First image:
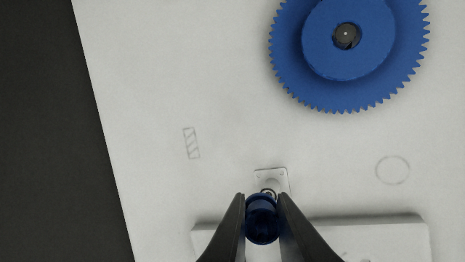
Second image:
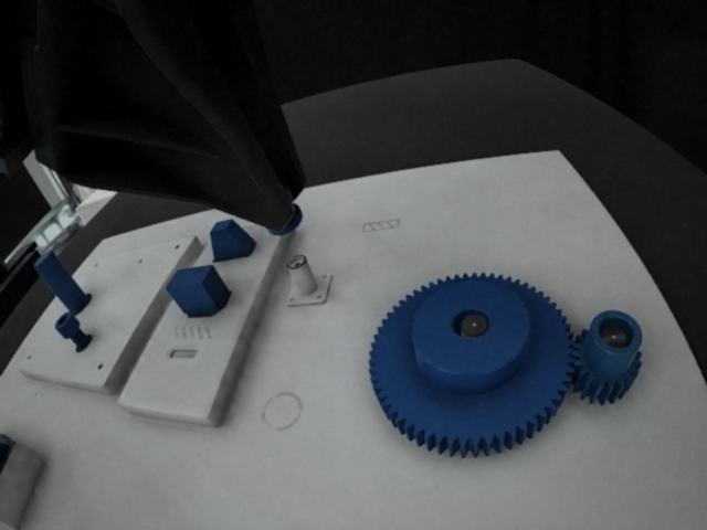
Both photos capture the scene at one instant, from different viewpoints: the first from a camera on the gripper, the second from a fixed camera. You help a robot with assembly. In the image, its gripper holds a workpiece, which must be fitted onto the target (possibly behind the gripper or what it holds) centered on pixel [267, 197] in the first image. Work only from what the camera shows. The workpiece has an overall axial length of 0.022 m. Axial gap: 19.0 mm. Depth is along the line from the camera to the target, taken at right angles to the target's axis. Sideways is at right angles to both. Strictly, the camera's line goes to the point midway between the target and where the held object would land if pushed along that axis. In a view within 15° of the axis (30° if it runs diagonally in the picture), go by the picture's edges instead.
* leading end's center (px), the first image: [260, 209]
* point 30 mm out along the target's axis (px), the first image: [255, 230]
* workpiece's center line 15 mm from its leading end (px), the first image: [262, 227]
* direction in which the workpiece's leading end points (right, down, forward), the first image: [0.07, -0.11, 0.99]
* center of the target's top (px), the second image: [296, 261]
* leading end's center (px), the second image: [285, 221]
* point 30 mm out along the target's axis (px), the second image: [267, 197]
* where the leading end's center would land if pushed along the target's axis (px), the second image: [302, 260]
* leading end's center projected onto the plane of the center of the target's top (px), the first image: [267, 191]
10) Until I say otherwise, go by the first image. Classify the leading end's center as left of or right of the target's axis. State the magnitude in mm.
1.1 mm left
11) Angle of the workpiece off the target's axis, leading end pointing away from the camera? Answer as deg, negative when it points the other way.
7
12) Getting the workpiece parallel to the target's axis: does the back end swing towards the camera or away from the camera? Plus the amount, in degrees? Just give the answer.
7 deg away
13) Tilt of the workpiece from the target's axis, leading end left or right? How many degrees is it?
11 deg left
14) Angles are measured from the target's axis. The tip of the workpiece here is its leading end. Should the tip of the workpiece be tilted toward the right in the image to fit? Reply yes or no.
yes
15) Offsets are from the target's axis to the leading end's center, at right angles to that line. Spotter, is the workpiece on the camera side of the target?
Yes
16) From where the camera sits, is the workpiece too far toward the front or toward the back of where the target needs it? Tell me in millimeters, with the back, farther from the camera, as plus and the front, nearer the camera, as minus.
-2.6 mm
